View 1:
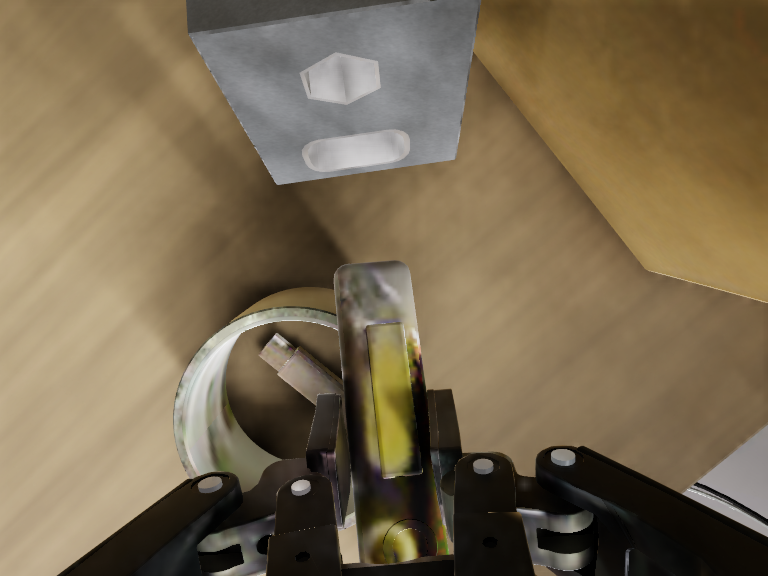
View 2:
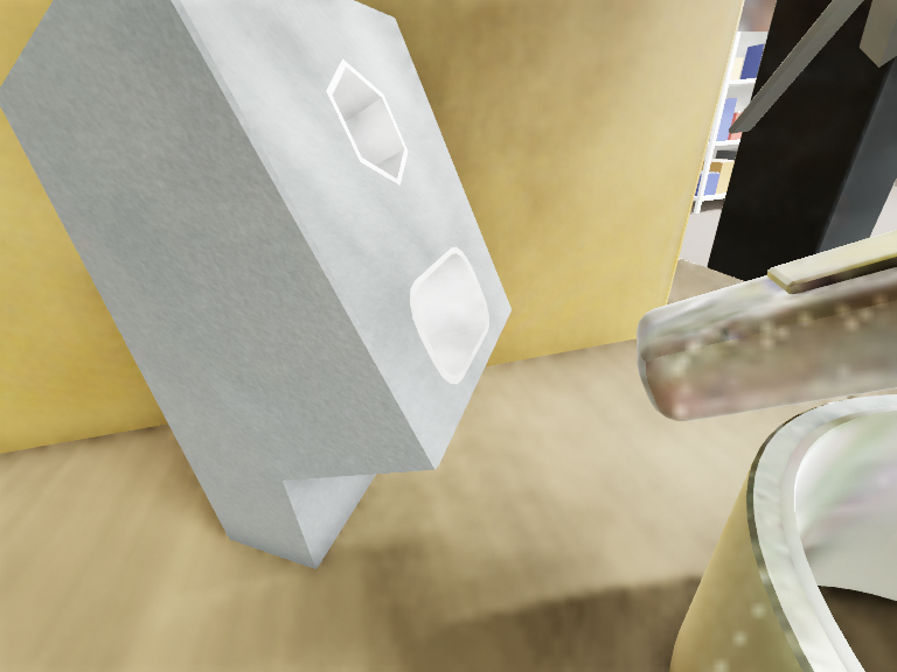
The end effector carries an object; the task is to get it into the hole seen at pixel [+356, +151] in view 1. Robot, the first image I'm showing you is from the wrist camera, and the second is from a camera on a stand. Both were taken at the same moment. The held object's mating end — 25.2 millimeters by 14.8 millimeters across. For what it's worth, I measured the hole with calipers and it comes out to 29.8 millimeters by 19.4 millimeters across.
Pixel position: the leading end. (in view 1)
(370, 265)

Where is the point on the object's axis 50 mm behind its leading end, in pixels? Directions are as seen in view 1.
(387, 418)

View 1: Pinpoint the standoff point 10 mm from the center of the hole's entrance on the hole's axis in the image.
(360, 181)

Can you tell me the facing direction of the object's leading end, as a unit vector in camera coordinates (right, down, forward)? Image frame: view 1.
[-0.11, -0.94, 0.32]

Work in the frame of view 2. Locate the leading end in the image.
(642, 366)

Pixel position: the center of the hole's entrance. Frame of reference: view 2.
(456, 309)

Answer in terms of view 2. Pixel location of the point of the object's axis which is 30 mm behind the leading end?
(858, 315)

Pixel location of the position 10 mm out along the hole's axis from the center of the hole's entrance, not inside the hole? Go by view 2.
(500, 297)

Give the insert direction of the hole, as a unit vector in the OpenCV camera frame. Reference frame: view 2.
[-0.85, 0.22, 0.47]

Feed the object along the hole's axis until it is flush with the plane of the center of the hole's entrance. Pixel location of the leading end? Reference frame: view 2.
(490, 391)

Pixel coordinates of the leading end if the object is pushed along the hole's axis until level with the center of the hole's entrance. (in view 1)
(359, 179)

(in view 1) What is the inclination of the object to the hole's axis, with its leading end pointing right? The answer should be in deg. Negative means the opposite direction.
0.7

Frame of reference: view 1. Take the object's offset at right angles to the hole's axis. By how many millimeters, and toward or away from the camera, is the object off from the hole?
20.3 mm away from the camera.

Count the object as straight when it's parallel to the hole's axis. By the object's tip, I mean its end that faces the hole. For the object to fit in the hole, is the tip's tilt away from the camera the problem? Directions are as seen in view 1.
Yes

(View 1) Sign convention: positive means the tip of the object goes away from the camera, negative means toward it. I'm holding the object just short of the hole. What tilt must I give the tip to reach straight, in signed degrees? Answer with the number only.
-4.8

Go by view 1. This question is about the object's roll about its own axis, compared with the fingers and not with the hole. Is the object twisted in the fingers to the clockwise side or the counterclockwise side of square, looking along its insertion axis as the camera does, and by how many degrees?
the clockwise side, 7.5 degrees

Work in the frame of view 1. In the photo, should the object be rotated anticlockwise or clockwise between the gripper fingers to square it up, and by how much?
It should be rotated 7.5° anticlockwise between the fingers.

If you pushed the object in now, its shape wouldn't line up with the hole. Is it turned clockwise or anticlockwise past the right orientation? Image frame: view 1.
It's turned clockwise past it.

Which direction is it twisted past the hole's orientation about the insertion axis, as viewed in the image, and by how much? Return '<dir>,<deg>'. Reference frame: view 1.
clockwise,7.8

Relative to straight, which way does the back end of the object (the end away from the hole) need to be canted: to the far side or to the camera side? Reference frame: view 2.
Far side

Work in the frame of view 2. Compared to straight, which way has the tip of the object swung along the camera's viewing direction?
Away from the camera
